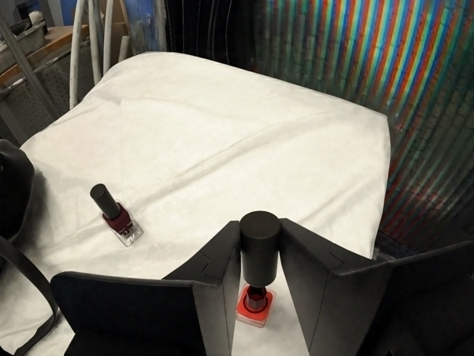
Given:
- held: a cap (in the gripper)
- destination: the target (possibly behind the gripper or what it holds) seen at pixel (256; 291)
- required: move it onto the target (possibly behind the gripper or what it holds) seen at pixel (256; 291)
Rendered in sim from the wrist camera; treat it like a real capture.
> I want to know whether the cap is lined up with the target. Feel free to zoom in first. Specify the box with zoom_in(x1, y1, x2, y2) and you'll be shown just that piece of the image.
zoom_in(200, 190, 320, 310)
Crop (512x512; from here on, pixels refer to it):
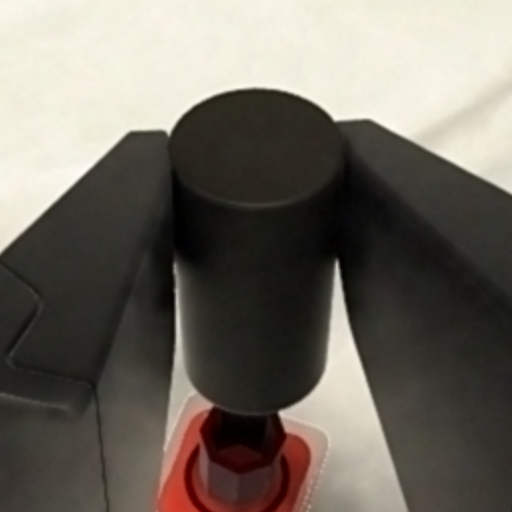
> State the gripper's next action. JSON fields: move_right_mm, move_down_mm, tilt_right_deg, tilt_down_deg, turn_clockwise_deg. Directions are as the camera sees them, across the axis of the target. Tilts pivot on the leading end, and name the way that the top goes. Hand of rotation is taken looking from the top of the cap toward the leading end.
{"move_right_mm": -0.2, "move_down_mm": 0.6, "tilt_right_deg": 1, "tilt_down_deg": 17, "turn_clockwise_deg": 0}
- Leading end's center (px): (254, 356)
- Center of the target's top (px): (243, 433)
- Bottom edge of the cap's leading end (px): (258, 416)
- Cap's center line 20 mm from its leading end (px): (255, 244)
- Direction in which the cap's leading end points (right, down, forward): [0.06, 0.84, 0.53]
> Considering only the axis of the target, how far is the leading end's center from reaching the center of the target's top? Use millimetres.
Hard to tell when looking along the axis: roughly 25 to 41 mm. A look from the side would help.
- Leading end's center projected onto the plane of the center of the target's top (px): (244, 429)
